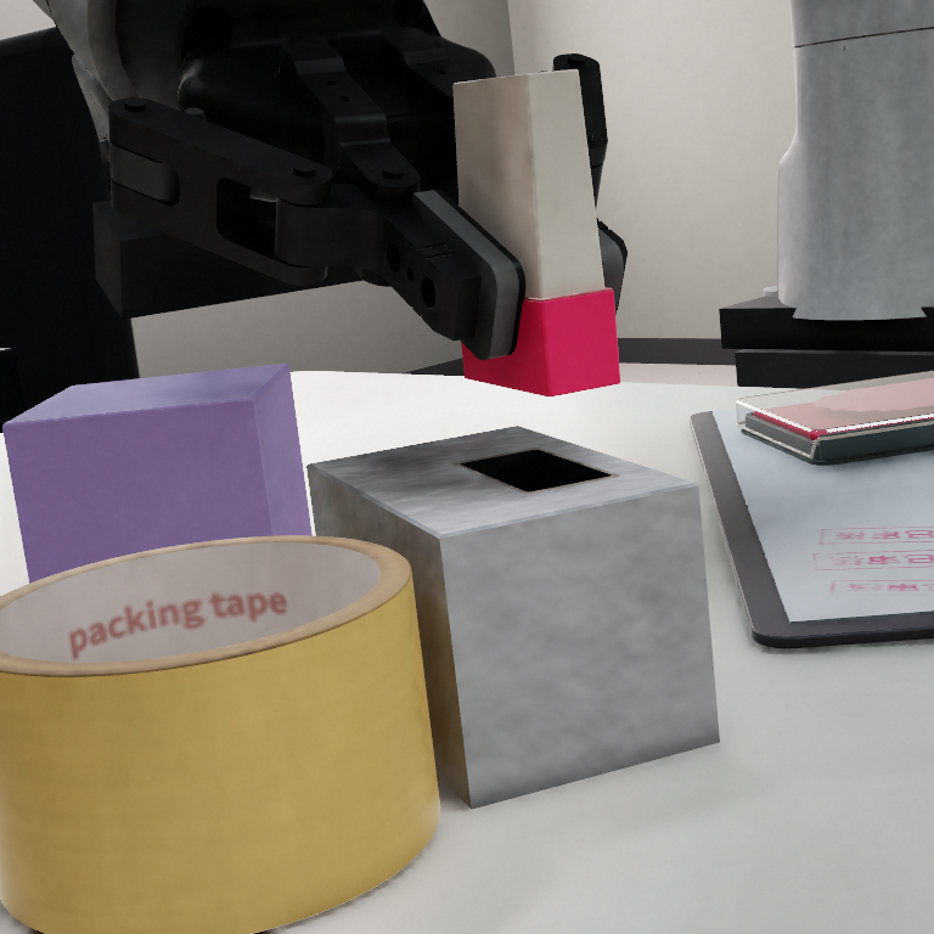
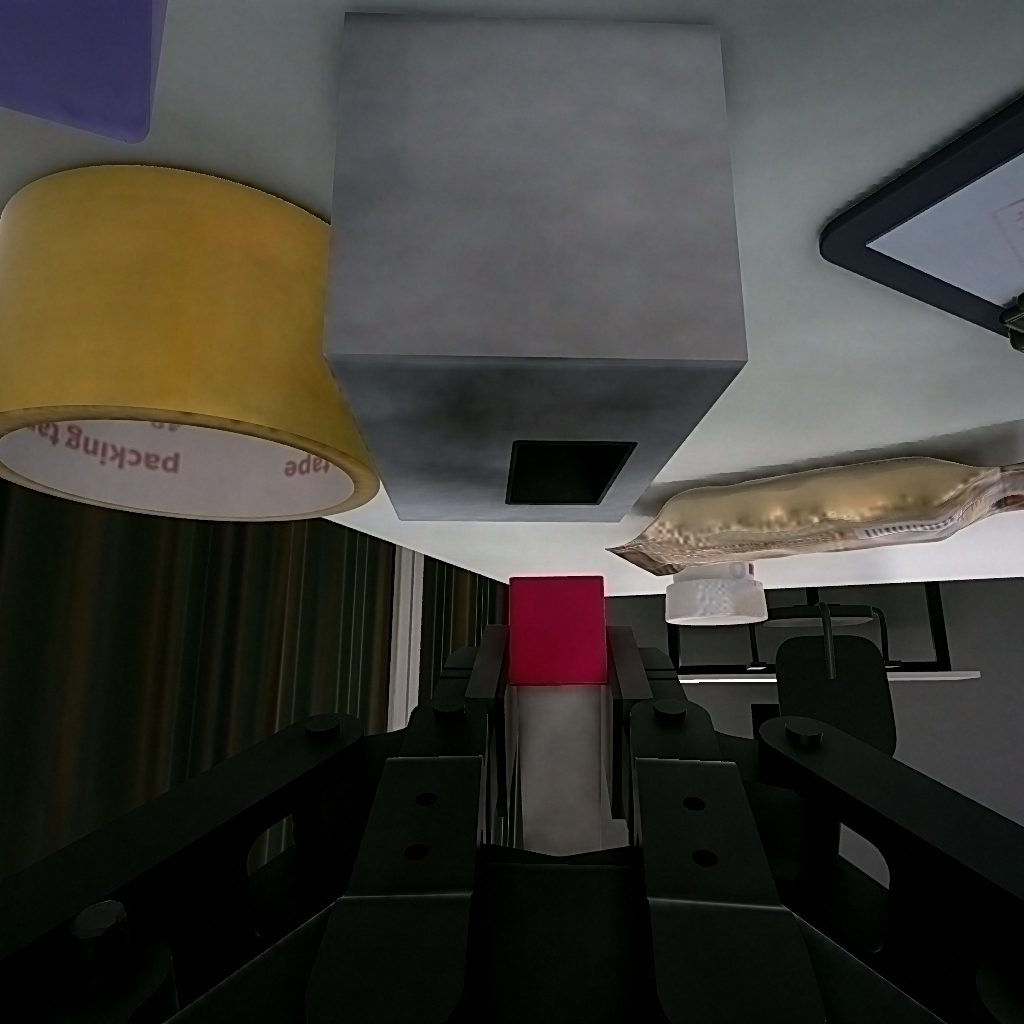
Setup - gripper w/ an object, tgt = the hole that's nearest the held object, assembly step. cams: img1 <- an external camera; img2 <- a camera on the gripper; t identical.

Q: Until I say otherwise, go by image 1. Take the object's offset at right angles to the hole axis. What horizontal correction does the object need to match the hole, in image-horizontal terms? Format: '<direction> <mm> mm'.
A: left 4 mm
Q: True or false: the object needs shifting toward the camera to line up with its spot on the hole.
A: False
